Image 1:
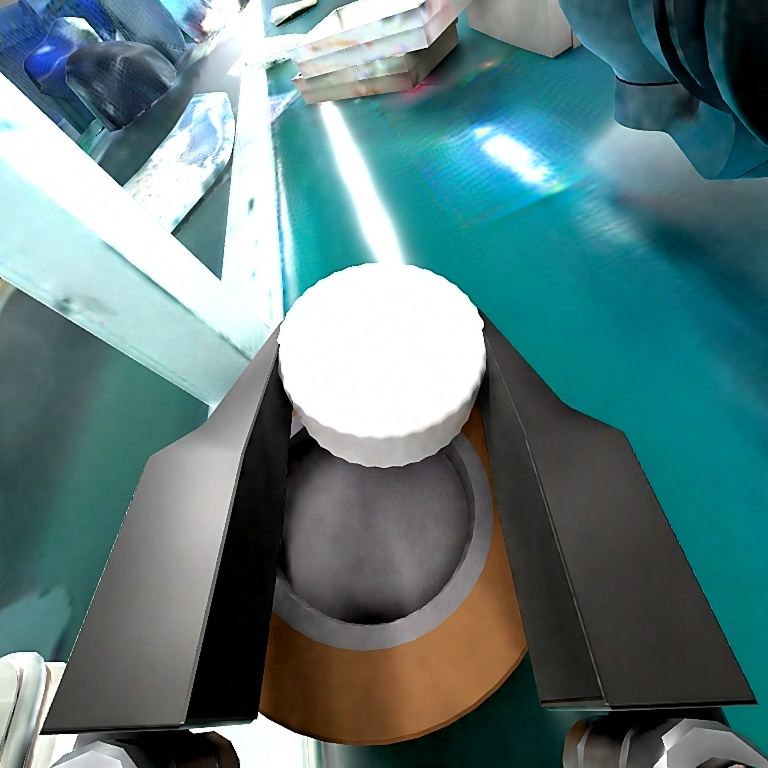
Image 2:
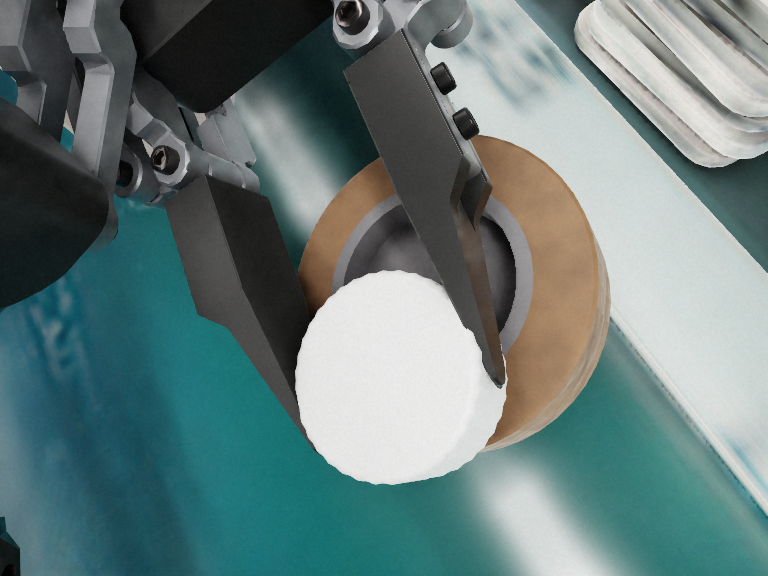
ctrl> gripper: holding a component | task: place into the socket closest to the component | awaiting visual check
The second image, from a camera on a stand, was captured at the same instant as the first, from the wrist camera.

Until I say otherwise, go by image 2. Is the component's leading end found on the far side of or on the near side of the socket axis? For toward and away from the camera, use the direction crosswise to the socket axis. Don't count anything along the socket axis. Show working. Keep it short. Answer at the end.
Image 2: leading end at [415, 379], socket at [421, 284]
Image 1: leading end at [384, 380], socket at [366, 500]
Let g be the gap along the axis, d the offset away from image 2's camera, and s the offset downward in image 2
s ≈ 19.0 mm
In image 2 it looks -7.8 mm out along the axis: 0.48 g + 0.86 d - 0.15 s = -7.8
In image 1 it looks 21.2 mm out along the axis: 0.24 g - 0.83 d + 0.5 s = 21.2
Solving: g = 9.8 mm, d = -11.2 mm
Answer: near side
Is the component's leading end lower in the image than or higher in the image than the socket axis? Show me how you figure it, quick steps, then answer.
Leading end at [415, 379], socket at [421, 284]
Gap along the axis ≈ 9.8 mm
Pushed straight in, it lands at [435, 382]
Its miss has a component of 87.1 px toward the bottom of the picture
Scale that way ≈ 4.58 px/mm
Offset = 87.1 / 4.58 = 19.0 mm
Answer: lower
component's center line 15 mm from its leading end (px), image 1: [381, 336]
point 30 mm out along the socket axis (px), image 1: [349, 445]
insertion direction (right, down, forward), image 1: [0.03, 0.50, 0.87]
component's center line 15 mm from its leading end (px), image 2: [376, 371]
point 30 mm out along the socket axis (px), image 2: [349, 245]
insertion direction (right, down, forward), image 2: [0.49, 0.23, 0.84]
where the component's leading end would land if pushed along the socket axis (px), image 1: [385, 402]
